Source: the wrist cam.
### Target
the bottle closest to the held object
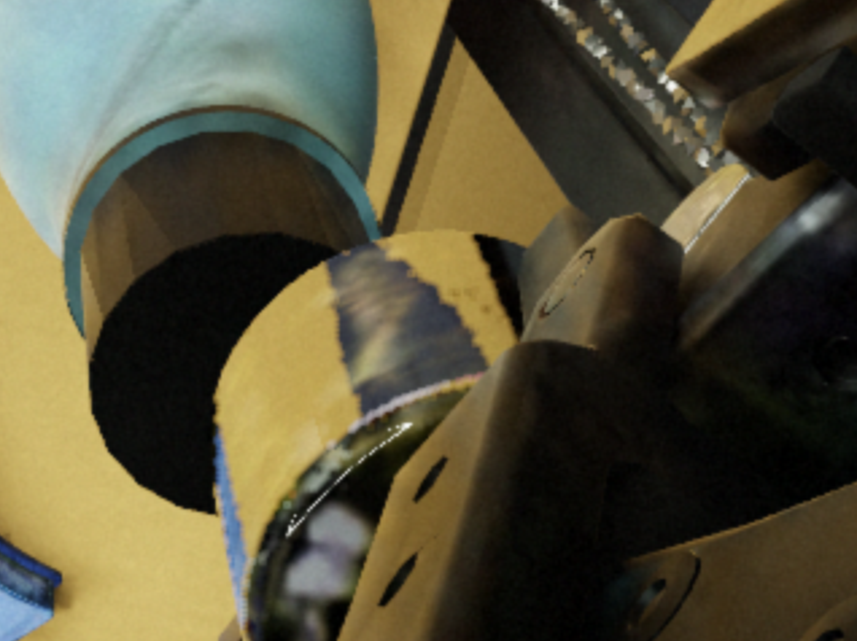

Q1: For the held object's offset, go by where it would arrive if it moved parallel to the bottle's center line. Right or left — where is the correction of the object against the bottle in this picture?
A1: Left
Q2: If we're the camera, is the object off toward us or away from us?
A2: toward us
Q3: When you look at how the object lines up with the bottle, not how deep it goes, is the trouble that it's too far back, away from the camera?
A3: No
